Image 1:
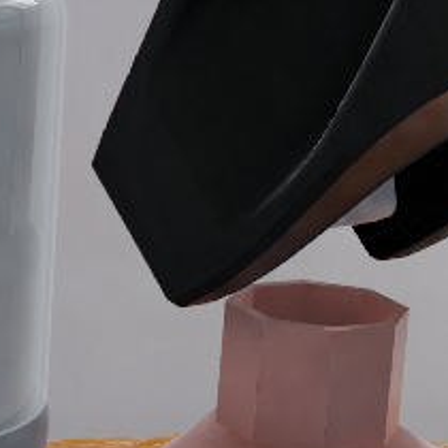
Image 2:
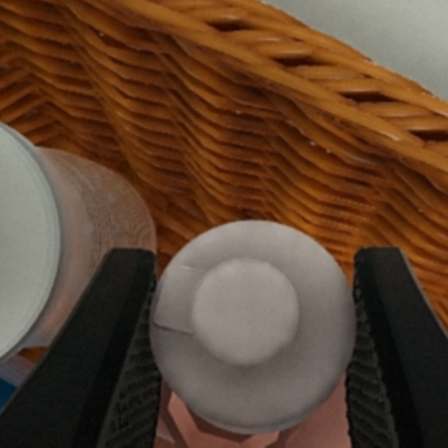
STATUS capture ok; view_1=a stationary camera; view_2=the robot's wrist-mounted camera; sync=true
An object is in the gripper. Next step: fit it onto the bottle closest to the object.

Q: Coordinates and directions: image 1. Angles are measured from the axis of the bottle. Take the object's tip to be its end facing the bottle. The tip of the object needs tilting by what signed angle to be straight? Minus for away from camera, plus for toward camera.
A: -10°

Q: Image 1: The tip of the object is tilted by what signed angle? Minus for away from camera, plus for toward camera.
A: +10°

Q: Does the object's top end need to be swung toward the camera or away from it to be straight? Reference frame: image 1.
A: The top end needs to be swung toward the camera.

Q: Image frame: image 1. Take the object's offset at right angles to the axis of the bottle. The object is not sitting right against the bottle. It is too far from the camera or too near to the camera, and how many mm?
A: Too far from the camera, by 9 mm.

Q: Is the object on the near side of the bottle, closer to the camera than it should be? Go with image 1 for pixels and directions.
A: No

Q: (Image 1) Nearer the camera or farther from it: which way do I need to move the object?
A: Nearer the camera.

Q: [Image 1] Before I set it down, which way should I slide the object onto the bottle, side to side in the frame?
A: Right

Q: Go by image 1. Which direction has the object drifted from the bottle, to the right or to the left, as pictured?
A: It has drifted to the left.

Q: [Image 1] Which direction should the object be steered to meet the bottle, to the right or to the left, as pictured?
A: It should be steered to the right.

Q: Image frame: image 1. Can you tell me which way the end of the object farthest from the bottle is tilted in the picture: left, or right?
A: Left

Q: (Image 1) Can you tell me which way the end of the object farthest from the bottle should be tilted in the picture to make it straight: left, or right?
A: Right
